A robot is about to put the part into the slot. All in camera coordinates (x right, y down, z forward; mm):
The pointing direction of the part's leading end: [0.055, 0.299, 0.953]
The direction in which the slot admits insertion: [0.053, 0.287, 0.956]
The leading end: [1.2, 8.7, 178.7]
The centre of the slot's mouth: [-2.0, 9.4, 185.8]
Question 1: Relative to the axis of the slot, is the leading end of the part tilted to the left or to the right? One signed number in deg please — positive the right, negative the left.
0.1
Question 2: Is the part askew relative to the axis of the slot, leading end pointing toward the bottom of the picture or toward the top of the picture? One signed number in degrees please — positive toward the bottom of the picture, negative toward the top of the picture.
0.7
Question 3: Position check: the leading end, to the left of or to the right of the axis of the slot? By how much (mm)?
4 mm right
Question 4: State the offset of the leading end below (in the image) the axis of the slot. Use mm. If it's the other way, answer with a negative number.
1
